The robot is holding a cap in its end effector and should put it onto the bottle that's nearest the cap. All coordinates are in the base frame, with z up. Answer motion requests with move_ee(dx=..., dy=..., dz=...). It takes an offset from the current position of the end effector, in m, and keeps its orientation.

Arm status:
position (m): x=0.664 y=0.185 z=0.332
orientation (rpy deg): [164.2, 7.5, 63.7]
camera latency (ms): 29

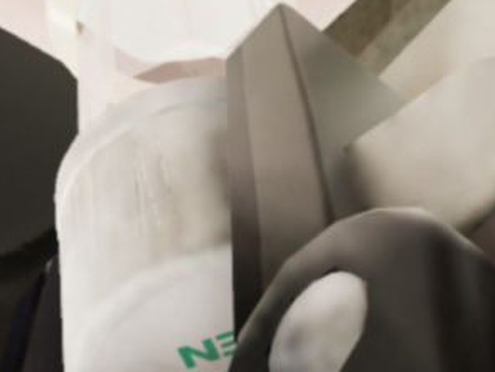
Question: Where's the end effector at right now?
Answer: x=0.664 y=0.185 z=0.332
